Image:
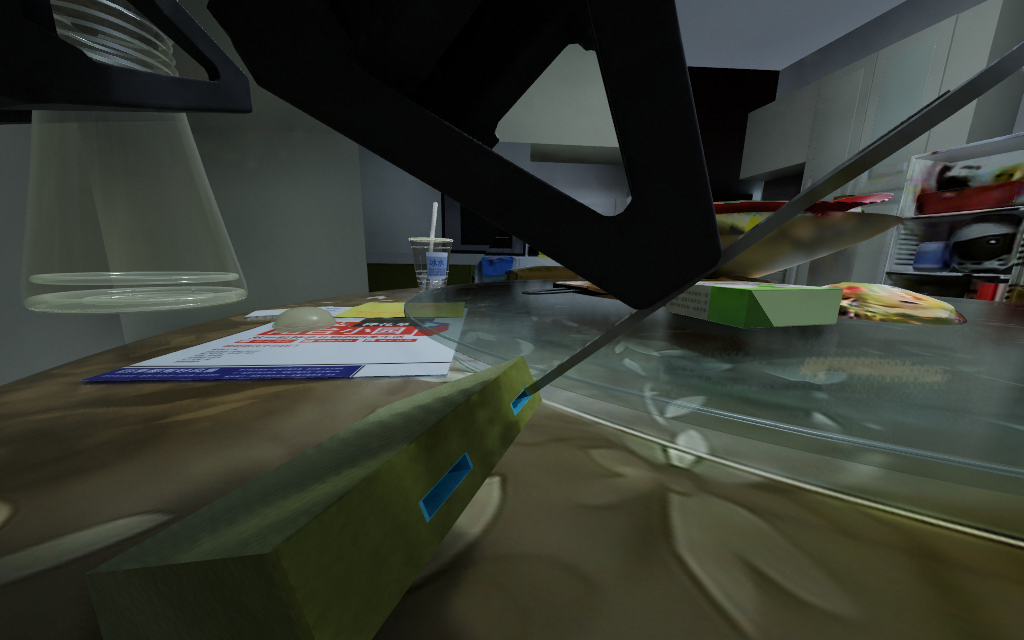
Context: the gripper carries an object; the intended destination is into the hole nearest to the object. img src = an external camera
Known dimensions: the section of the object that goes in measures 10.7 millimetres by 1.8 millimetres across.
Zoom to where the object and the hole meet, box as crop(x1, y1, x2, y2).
crop(420, 240, 720, 540)
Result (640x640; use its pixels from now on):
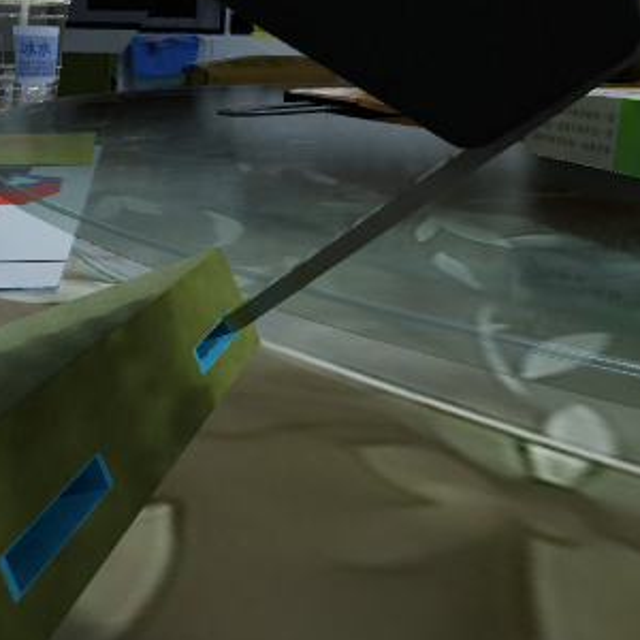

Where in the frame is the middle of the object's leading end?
(231, 321)

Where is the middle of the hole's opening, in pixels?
(218, 339)

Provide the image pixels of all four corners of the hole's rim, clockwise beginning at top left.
(229, 311), (238, 331), (204, 371), (195, 349)

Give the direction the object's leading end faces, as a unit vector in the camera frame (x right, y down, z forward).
[-0.70, 0.59, 0.40]

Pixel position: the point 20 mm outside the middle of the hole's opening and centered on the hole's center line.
(381, 290)

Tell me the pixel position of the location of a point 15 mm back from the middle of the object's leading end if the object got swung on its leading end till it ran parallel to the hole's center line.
(366, 279)

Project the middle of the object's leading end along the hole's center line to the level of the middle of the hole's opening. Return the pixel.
(186, 335)

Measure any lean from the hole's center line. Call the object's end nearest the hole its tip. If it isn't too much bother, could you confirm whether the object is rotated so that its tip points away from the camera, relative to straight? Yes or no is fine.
Yes

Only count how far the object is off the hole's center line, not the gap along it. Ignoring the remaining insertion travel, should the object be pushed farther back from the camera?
Yes.

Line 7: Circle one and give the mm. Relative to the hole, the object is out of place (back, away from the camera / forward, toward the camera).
Forward, toward the camera, 6.8 mm

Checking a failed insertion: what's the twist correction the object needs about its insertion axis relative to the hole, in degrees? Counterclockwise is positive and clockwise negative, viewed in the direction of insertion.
4°

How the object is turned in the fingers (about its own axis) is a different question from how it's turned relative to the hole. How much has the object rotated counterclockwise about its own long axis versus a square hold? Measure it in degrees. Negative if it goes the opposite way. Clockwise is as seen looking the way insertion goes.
-3

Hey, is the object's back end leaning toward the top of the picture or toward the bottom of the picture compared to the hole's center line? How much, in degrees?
15 degrees up

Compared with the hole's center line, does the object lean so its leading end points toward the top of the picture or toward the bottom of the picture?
down
